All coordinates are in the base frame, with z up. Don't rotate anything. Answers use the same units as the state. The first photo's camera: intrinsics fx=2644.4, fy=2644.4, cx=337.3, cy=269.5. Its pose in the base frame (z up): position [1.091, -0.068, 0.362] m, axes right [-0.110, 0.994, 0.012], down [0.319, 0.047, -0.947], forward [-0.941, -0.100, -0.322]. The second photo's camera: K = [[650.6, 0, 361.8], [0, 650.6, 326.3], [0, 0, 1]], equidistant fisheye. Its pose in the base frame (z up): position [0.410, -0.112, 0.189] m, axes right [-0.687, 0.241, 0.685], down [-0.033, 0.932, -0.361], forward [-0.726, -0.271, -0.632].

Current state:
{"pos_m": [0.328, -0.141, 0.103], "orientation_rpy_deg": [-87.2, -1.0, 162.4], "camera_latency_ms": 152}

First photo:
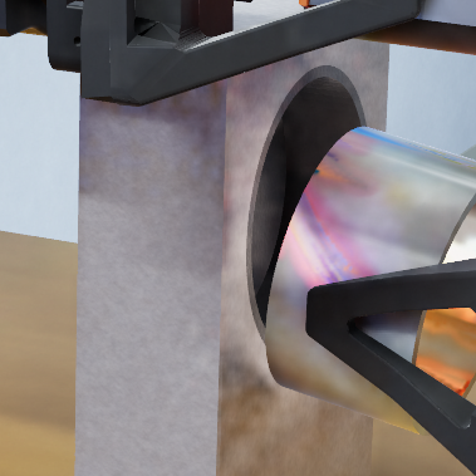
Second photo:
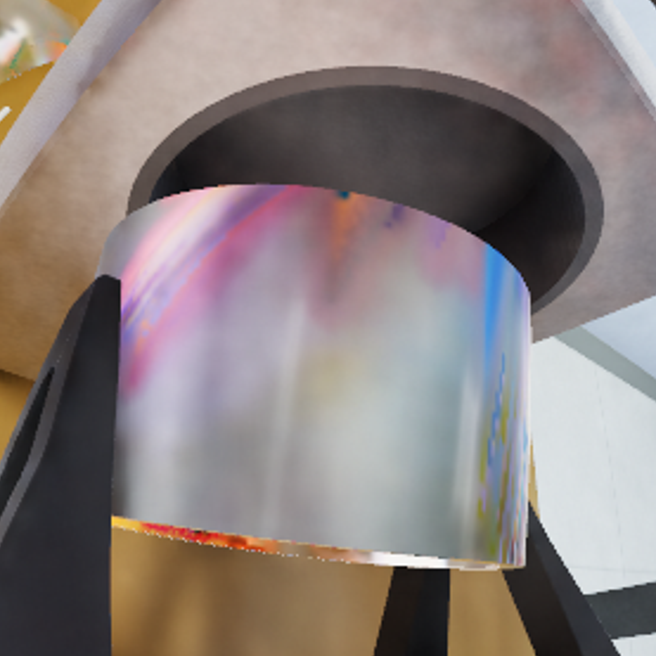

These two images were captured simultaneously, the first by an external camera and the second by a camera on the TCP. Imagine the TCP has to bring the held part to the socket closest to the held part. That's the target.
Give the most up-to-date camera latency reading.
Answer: 152 ms
